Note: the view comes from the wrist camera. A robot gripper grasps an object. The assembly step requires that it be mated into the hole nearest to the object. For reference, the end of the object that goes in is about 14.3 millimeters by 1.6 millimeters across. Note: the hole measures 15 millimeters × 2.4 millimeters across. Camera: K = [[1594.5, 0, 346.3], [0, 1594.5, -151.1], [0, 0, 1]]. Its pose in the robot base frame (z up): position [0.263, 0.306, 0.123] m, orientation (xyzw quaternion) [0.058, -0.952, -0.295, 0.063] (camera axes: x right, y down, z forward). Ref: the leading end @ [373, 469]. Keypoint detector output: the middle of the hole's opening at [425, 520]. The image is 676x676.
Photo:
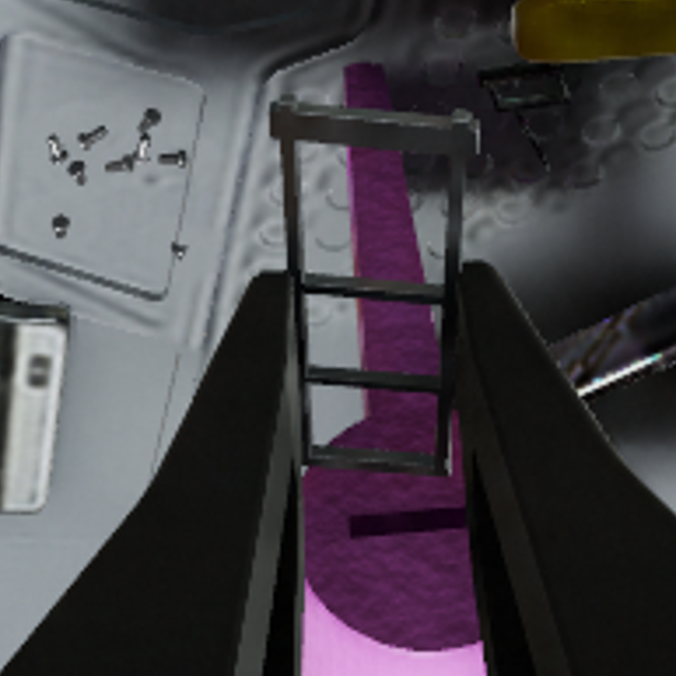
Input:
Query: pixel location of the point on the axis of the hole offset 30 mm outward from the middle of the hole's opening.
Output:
[427, 321]
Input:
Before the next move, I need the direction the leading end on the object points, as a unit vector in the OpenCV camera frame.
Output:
[0.01, 0.87, 0.50]
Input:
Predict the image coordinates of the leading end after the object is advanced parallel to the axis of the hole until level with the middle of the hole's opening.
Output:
[375, 553]
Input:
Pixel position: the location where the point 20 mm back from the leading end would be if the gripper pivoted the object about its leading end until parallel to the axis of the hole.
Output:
[370, 328]
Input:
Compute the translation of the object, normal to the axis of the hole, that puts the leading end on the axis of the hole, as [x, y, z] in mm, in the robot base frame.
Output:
[-5.2, -0.9, -3.0]
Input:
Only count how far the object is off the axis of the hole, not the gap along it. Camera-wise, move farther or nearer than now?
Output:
Farther
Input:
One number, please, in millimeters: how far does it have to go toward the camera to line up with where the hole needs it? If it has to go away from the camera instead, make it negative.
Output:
-4 mm
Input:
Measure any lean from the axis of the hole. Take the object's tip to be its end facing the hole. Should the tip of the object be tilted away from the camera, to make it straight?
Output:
Yes
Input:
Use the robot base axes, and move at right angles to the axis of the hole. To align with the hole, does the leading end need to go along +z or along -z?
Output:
-z
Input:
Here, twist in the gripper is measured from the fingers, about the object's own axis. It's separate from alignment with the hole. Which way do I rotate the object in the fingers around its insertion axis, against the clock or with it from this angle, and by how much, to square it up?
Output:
Against the clock, 11°
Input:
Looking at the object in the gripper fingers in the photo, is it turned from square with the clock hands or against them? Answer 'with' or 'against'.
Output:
with
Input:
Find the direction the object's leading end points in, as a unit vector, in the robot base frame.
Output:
[-0.15, 0.98, 0.09]
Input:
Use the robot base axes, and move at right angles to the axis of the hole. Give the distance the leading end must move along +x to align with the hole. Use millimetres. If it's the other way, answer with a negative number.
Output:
-5
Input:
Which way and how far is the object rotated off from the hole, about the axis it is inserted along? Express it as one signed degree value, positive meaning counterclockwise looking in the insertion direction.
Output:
-14°
